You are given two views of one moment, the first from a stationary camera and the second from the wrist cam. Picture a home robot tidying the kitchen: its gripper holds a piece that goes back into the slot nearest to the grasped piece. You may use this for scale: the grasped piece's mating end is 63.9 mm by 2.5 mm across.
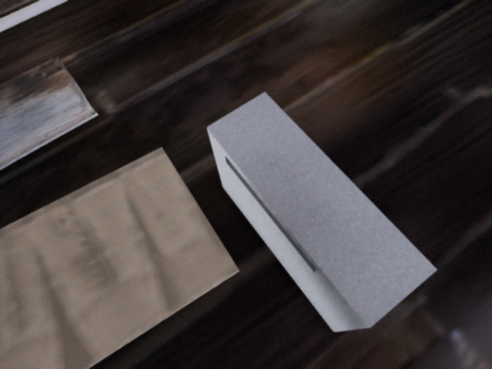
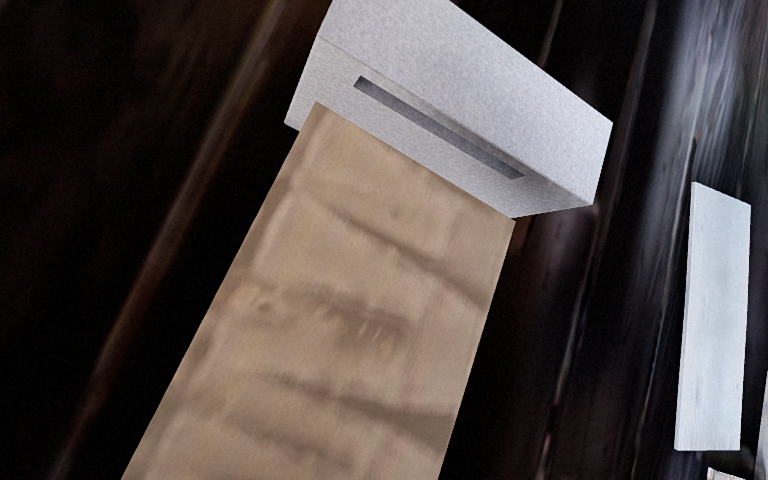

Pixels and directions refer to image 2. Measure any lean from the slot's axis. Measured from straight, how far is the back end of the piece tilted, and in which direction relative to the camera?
4°, toward the camera

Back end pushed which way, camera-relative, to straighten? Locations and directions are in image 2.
Away from the camera.

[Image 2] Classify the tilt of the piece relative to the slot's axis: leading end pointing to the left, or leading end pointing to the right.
Right

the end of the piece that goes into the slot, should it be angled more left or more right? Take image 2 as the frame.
left

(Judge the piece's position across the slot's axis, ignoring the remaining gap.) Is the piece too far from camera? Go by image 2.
No

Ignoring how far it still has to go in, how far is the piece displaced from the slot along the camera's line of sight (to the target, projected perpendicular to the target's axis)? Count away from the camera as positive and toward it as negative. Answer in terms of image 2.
-26 mm
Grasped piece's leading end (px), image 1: [197, 203]
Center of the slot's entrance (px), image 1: [266, 210]
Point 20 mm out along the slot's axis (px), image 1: [231, 234]
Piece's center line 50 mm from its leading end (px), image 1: [78, 271]
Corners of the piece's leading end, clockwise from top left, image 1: [161, 146], [239, 269], [239, 271], [163, 150]
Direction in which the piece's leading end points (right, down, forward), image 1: [0.84, -0.49, 0.24]
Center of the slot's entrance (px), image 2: [444, 133]
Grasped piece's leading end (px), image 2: [423, 168]
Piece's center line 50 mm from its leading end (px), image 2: [351, 351]
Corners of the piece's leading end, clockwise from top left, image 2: [315, 100], [515, 221], [510, 222], [313, 105]
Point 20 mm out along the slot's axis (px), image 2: [426, 184]
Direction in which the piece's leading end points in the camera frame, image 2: [0.36, -0.89, 0.26]
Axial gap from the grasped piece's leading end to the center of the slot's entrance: 26 mm
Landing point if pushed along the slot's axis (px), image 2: [453, 85]
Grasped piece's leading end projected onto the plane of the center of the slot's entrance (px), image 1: [249, 169]
